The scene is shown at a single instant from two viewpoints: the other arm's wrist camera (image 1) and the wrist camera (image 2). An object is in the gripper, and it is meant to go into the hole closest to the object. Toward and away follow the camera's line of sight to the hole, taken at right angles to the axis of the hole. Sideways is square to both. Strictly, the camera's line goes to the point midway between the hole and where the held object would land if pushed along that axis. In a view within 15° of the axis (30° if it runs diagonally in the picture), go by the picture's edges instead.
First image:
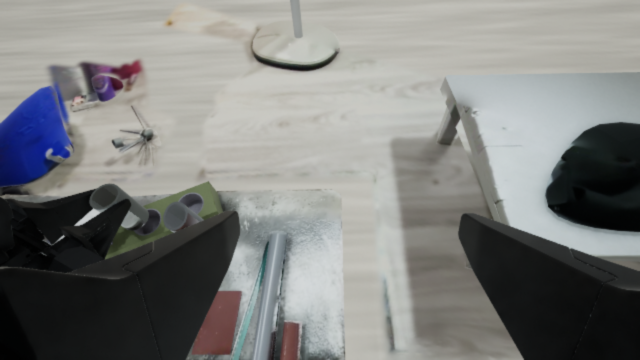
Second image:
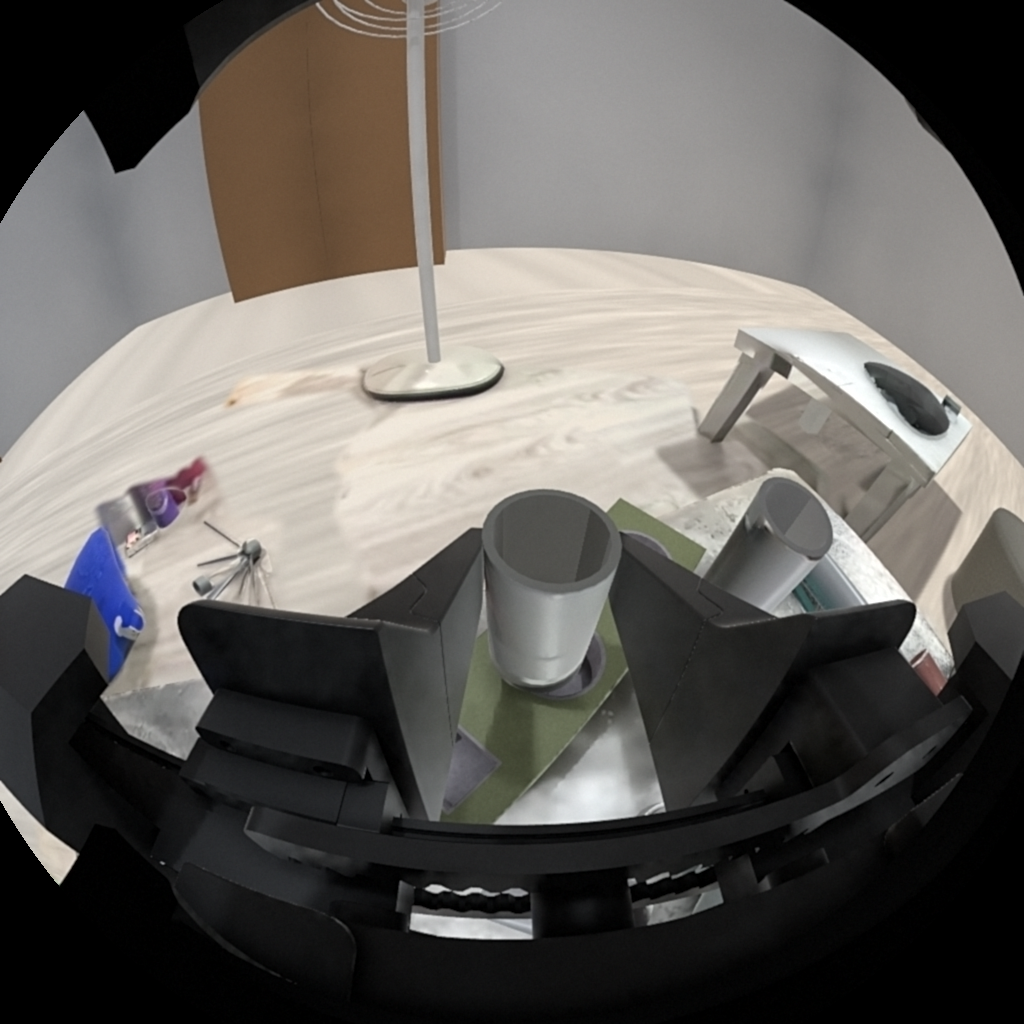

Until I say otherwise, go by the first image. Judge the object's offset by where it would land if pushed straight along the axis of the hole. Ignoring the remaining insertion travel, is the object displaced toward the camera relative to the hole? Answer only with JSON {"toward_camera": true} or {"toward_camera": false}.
{"toward_camera": false}

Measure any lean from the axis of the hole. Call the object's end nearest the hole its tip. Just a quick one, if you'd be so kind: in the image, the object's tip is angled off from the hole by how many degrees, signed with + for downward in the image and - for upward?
+2.4°

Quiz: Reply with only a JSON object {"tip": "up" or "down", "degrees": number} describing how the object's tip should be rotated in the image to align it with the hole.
{"tip": "up", "degrees": 2.4}
